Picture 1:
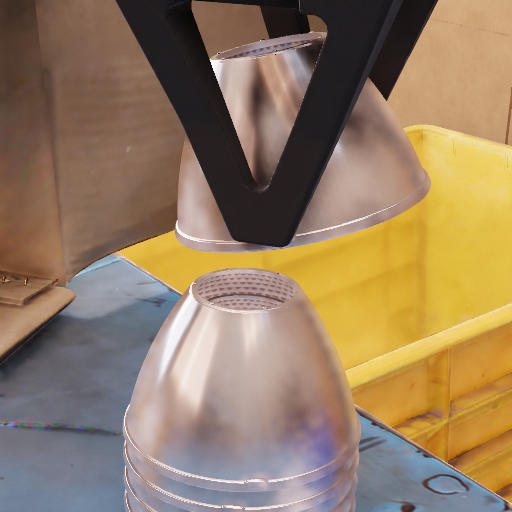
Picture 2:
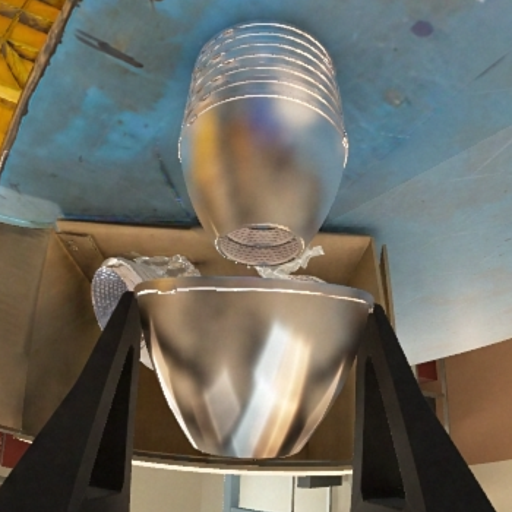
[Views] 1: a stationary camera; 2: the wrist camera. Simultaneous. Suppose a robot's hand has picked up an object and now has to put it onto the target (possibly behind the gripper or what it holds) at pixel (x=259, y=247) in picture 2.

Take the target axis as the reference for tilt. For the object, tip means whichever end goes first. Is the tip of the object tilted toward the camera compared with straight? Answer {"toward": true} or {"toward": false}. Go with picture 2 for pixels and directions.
{"toward": true}

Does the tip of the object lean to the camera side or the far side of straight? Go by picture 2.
It leans to the camera side, by 14°.

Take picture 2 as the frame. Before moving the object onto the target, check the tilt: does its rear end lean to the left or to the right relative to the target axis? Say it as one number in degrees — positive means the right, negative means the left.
0

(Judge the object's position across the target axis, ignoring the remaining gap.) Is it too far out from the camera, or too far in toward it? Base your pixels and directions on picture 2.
Too far in toward the camera, 15 mm.

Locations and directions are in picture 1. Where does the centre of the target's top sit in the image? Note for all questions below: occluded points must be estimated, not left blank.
(245, 288)

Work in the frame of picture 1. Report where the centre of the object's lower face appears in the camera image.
(302, 207)

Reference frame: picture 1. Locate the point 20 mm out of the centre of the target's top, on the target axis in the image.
(247, 222)

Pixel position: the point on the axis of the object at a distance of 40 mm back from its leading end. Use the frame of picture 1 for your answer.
(272, 64)

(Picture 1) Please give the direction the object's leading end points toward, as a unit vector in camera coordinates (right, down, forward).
[0.21, 0.93, 0.29]

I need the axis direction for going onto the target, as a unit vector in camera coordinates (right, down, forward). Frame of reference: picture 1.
[-0.03, 0.93, 0.36]

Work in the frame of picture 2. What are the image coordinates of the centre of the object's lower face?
(253, 298)

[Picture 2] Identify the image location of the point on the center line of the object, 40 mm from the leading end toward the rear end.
(247, 430)

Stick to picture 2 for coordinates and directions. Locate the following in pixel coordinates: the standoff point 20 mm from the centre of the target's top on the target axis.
(258, 299)

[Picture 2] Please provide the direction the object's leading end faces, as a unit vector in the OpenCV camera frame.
[0.05, -0.96, 0.28]

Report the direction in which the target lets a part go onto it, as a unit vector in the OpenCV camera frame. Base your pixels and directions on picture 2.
[0.04, -0.86, 0.51]

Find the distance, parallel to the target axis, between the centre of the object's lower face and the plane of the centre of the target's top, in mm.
26 mm

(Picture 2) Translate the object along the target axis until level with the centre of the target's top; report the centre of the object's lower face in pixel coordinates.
(256, 225)

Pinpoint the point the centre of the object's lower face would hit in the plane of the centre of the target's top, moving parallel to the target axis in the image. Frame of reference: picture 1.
(298, 292)

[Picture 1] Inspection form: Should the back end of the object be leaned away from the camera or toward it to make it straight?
The back end should be leaned 4° toward the camera.

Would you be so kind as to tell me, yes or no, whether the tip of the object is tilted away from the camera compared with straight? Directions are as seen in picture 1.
No
